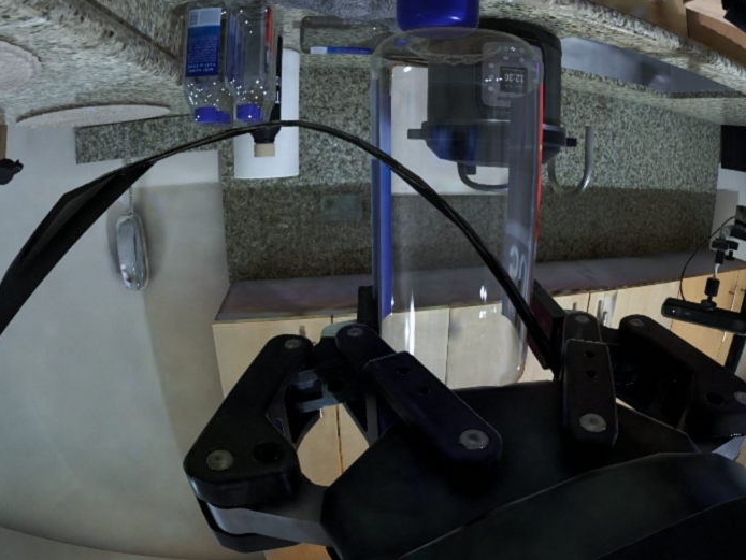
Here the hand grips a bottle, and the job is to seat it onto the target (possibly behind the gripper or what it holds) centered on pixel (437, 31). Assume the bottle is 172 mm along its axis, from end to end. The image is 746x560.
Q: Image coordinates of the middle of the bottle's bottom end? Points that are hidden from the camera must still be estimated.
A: (454, 43)
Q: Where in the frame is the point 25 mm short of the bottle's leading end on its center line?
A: (454, 106)
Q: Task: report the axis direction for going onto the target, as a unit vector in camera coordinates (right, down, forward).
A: [0.01, -0.97, -0.25]
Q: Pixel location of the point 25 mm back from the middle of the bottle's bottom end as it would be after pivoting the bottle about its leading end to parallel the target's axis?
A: (453, 106)
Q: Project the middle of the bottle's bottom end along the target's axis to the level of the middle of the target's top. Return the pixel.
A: (454, 35)
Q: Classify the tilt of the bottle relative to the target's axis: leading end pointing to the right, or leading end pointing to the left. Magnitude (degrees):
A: 1° left
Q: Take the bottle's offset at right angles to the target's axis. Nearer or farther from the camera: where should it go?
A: nearer
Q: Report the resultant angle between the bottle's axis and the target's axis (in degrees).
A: 1
